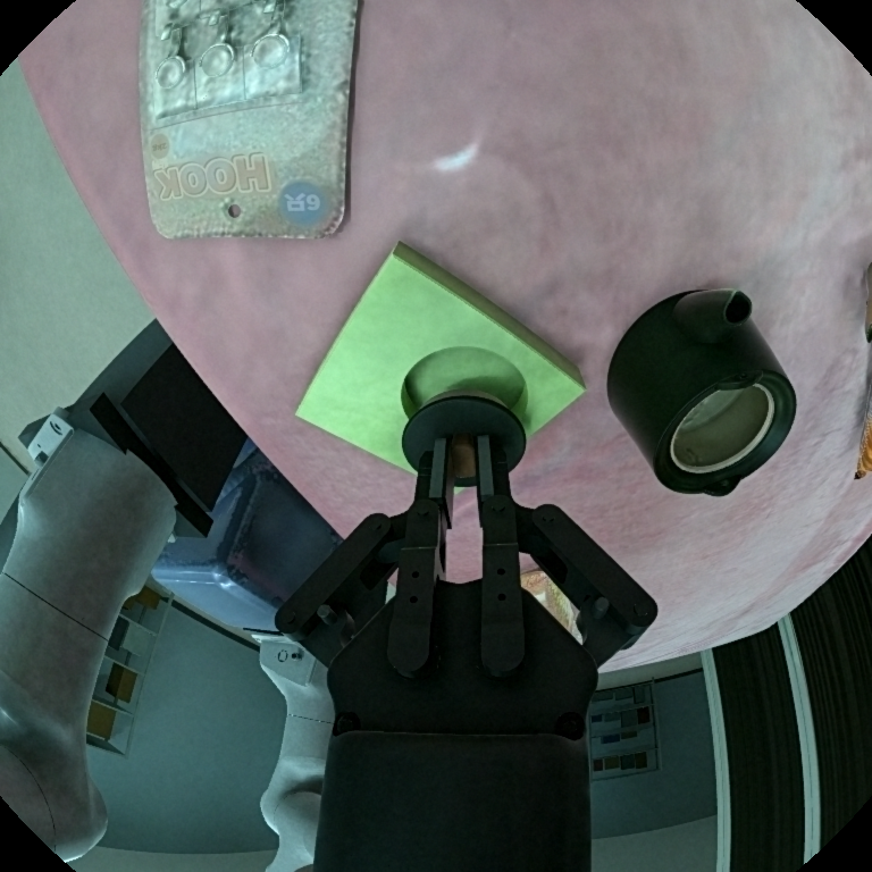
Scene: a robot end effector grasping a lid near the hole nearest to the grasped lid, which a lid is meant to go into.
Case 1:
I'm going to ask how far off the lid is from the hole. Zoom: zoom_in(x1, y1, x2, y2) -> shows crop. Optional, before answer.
zoom_in(300, 270, 570, 540)
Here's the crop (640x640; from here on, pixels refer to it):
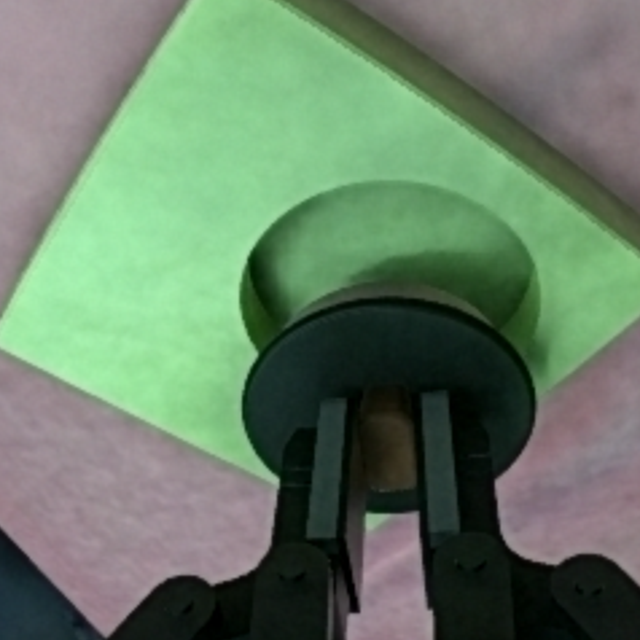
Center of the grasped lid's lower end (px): [388, 375]
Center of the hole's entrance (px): [390, 309]
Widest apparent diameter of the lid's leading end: 239 px
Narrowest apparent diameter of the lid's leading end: 177 px
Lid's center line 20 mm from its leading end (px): [389, 443]
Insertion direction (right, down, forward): [0.06, -0.71, 0.71]
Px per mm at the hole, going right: 4.9
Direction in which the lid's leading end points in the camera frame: [0.04, -0.68, 0.73]
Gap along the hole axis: 2.6 mm
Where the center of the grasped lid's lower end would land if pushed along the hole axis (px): [388, 367]

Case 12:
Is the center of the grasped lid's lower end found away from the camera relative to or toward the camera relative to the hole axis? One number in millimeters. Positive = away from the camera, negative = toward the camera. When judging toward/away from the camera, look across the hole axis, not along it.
16.4

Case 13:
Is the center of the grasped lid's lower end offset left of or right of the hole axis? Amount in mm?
Left, 0.1 mm

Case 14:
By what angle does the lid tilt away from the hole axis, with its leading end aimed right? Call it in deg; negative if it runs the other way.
-1
